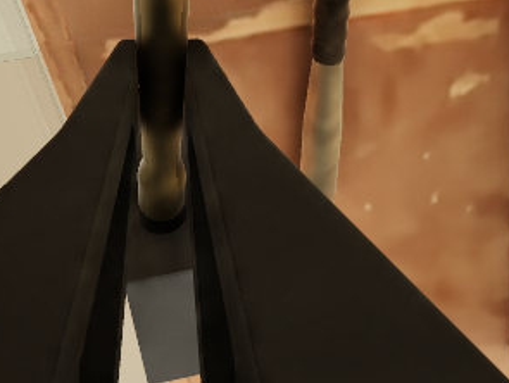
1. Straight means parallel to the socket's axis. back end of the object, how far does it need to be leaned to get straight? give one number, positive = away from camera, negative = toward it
+4°

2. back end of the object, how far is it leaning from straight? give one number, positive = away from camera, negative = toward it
-4°

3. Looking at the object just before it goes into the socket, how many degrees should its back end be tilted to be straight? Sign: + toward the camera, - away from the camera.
-4°

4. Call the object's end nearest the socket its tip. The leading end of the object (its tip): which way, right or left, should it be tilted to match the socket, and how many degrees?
Right, 6°

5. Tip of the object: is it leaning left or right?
Left.

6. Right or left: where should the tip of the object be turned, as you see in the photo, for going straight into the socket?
right
